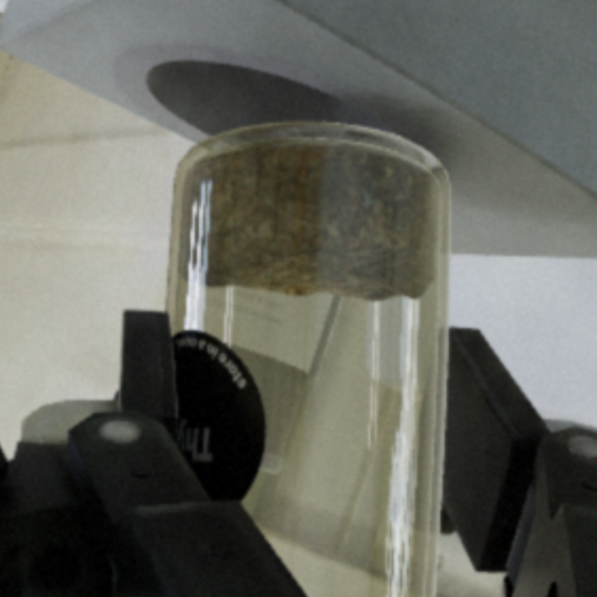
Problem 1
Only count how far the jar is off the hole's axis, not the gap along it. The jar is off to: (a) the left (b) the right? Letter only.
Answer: b
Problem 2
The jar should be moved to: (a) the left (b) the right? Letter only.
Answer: a
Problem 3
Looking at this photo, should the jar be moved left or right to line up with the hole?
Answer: It should be moved left.
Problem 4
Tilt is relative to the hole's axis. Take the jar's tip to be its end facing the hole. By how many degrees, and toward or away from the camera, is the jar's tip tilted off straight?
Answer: 2 degrees, away from the camera.
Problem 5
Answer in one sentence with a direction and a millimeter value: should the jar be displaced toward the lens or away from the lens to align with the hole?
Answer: It should be displaced 10.0 mm away from the lens.
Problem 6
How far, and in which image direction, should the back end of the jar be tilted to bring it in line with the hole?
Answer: 15° to the left
